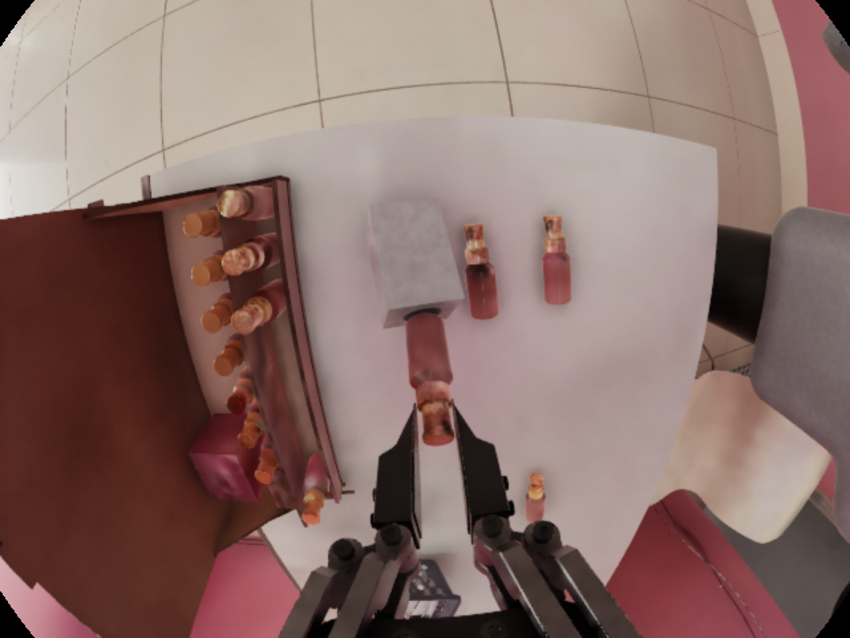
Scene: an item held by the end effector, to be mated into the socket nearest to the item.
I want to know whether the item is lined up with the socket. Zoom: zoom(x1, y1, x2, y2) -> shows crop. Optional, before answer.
zoom(340, 280, 530, 470)
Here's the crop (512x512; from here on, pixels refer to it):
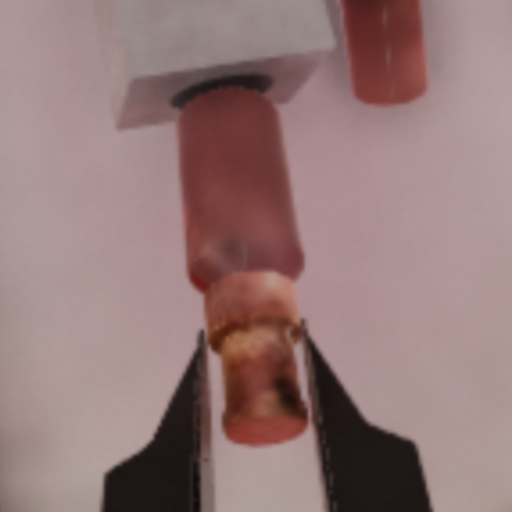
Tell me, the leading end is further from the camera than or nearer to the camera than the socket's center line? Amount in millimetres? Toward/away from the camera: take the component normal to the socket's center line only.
Hard to tell from this view: somewhere between 12.0 mm nearer and 1.0 mm nearer. A closer look or another angle would help.
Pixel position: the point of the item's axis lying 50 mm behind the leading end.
[259, 373]
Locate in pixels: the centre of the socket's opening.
[222, 92]
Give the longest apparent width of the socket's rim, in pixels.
108 px
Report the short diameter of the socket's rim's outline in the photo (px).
28 px
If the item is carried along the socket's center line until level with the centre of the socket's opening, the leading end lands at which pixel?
[220, 86]
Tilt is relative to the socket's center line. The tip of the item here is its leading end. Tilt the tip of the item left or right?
Left
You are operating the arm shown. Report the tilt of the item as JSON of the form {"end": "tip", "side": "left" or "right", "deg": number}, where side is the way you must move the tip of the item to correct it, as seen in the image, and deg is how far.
{"end": "tip", "side": "left", "deg": 4}
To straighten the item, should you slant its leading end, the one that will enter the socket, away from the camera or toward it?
toward
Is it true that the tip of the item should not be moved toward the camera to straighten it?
No
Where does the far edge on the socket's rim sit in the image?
[225, 105]
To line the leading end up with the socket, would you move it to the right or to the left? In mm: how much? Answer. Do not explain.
0.0 mm
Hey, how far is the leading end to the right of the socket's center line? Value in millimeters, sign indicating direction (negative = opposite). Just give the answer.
0.0
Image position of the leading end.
[227, 117]
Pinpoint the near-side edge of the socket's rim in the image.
[218, 77]
